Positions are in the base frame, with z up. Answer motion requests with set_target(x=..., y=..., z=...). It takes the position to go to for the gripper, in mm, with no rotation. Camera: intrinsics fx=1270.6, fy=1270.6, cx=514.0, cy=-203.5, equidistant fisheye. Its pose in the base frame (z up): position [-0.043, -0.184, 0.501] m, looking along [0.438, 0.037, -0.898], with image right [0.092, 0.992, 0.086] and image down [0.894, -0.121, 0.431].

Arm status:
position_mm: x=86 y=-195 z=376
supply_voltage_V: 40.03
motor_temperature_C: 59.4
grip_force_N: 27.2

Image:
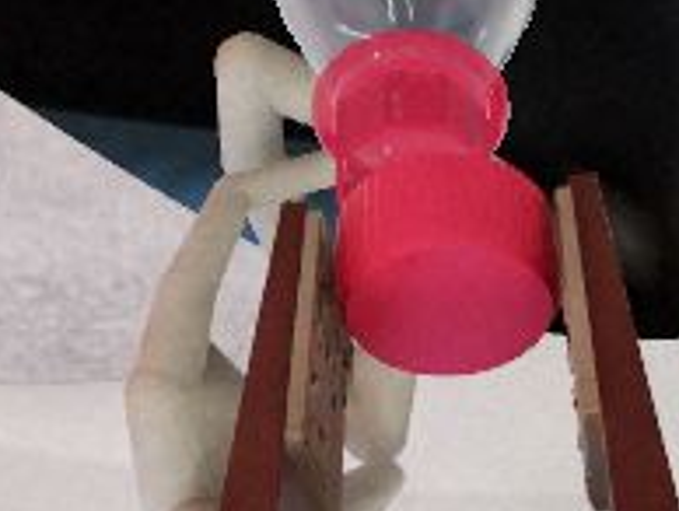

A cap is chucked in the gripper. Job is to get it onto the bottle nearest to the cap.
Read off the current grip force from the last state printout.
27.2 N
